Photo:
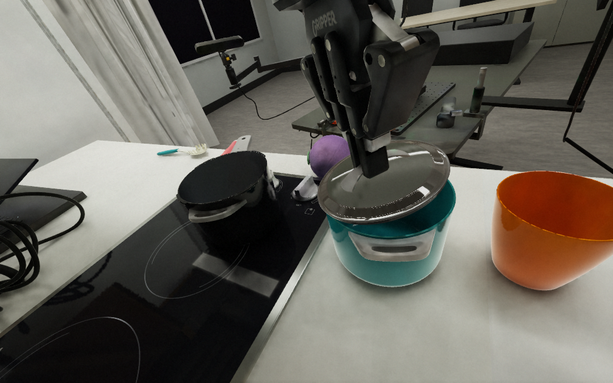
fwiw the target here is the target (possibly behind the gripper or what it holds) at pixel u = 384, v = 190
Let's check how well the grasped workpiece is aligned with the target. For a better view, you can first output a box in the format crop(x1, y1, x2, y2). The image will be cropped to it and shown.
crop(240, 20, 540, 320)
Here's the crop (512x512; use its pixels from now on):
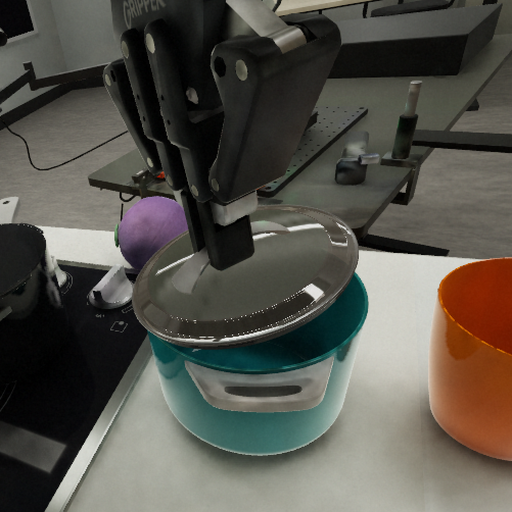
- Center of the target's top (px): (246, 290)
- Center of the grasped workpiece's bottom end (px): (234, 271)
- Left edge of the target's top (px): (142, 292)
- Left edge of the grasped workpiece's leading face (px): (139, 292)
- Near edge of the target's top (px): (249, 371)
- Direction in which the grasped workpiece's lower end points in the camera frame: [0.41, 0.75, 0.52]
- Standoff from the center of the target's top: 12.5 mm
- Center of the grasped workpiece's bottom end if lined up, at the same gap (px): (246, 271)
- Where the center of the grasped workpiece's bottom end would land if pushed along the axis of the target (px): (235, 290)
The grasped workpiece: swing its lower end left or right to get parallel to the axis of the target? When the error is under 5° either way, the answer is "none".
Left
